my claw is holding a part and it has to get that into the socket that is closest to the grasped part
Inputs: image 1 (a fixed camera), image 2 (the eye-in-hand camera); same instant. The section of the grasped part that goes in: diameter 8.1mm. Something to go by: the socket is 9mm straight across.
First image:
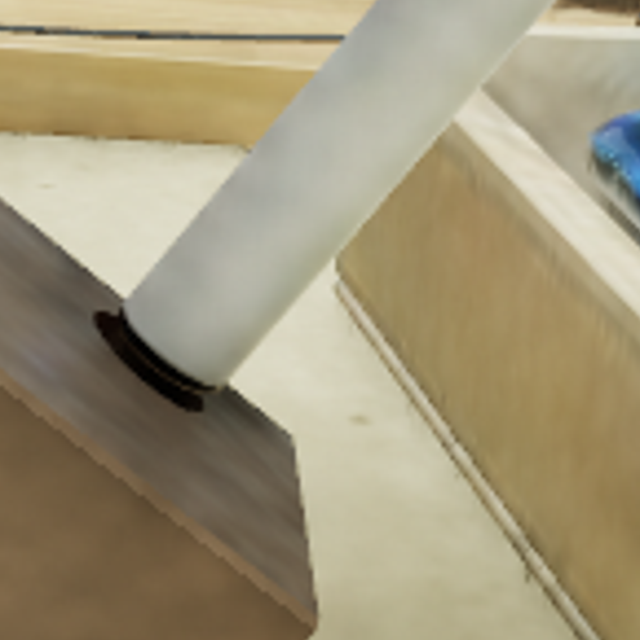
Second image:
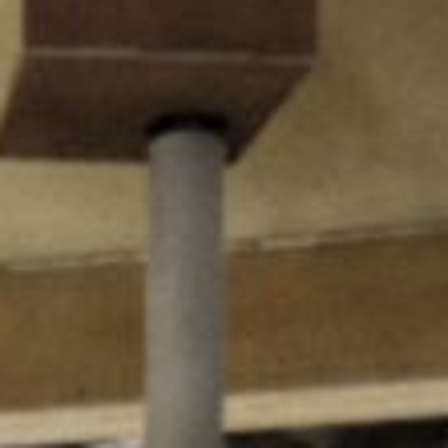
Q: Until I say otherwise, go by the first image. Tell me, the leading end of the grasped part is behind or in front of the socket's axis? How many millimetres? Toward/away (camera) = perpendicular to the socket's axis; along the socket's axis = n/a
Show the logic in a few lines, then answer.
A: The first image: leading end at (164, 356), socket at (149, 361)
The second image: leading end at (186, 135), socket at (186, 126)
Let g be the gap along the axis, d the offset away from the first image's camera, and s the offset to the right in the first image
s ≈ 0.4 mm
In the first image it looks 0.8 mm out along the axis: 0.97 g + 0.25 d = 0.8
In the second image it looks 0.0 mm across the axis (right is positive): 0.9 d - 0.44 s = 0.0
Solving: g = 0.8 mm, d = 0.2 mm
Final answer: 0.2 mm behind
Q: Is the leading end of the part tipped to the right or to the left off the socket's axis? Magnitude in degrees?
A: 3° right
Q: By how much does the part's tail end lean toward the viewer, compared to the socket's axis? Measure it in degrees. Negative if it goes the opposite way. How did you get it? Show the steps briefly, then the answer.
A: If it were straight, the part would be seen about 76° from end-on
It's seen about 73° from end-on
Its tail end leans 76 - 73 = 3° toward the viewer, so its leading end points away from the viewer
Final answer: 3
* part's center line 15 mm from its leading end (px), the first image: (315, 176)
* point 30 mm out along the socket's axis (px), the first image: (481, 15)
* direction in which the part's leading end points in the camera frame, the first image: [-0.65, 0.73, 0.18]
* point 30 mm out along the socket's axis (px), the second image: (188, 398)
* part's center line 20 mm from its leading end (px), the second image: (185, 311)
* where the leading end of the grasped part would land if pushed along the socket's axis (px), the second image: (186, 128)
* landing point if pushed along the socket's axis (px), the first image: (155, 365)
